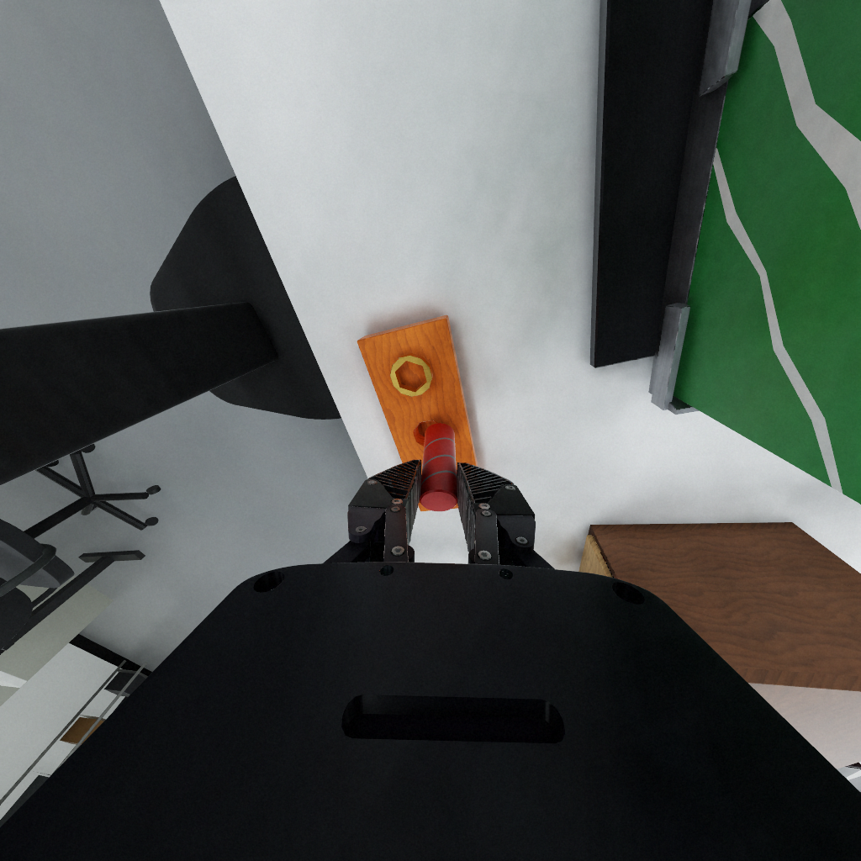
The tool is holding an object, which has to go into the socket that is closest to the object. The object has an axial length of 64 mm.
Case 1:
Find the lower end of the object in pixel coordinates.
(439, 433)

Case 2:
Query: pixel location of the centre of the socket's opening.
(429, 435)

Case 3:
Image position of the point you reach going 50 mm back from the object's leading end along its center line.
(438, 483)

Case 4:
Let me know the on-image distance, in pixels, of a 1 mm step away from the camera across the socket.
1.0

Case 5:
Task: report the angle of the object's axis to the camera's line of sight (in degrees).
42.3°

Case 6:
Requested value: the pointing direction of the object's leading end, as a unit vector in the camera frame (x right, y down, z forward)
[0.04, -0.66, 0.75]

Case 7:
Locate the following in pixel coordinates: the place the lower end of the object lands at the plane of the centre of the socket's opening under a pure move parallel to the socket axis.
(440, 430)

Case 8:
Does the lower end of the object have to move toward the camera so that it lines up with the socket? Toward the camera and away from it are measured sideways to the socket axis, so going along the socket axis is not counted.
no

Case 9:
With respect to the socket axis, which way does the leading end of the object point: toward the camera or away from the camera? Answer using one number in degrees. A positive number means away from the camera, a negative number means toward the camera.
-9.9

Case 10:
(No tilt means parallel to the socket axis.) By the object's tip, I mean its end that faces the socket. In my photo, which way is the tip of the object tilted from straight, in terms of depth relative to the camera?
Toward the camera

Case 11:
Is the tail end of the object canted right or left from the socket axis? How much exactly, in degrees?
right, 5.4°

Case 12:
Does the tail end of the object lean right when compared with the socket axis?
yes

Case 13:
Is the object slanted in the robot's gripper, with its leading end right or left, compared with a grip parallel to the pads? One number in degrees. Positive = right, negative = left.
0.1
